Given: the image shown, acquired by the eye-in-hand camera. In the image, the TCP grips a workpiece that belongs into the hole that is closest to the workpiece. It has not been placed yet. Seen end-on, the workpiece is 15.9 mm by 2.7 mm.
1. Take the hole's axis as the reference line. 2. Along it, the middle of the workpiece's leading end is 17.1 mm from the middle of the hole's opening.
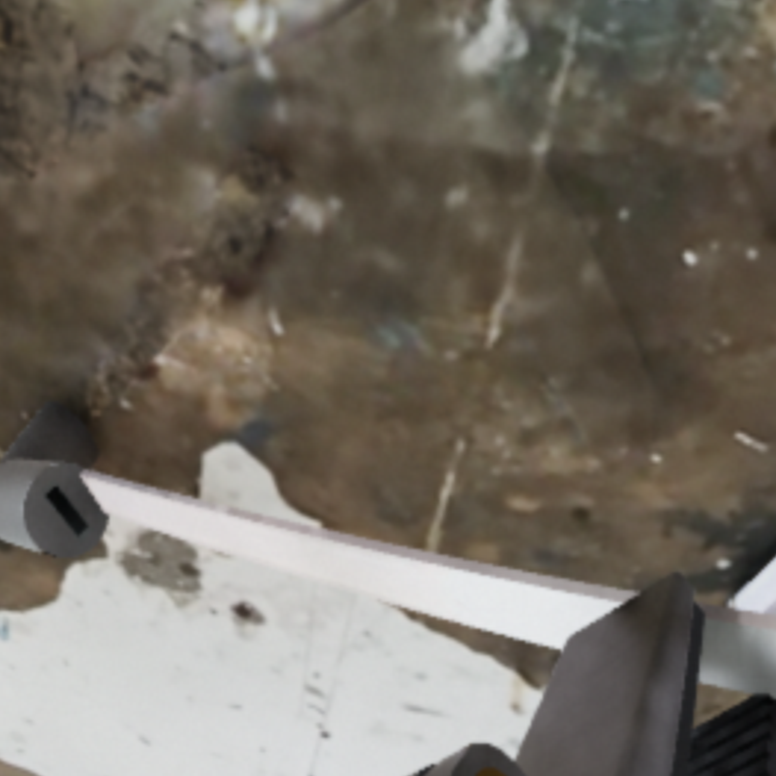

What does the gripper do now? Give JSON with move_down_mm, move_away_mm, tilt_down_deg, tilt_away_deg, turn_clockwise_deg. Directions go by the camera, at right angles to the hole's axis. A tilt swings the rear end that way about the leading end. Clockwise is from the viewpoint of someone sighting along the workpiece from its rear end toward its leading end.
{"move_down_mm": 8.1, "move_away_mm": -2.0, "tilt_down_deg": -4, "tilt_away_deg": 2, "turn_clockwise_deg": -4}

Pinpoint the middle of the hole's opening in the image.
[67, 510]

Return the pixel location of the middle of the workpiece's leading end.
[95, 491]

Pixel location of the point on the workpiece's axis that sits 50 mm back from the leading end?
[157, 510]

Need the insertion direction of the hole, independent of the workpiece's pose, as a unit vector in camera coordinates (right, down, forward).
[-0.61, 0.14, 0.78]

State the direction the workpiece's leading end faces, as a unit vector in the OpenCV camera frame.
[-0.58, 0.09, 0.81]

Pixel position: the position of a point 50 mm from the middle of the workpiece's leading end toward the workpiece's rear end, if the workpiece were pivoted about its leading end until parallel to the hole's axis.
[163, 500]

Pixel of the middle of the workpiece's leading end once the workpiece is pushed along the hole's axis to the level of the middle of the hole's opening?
[75, 488]
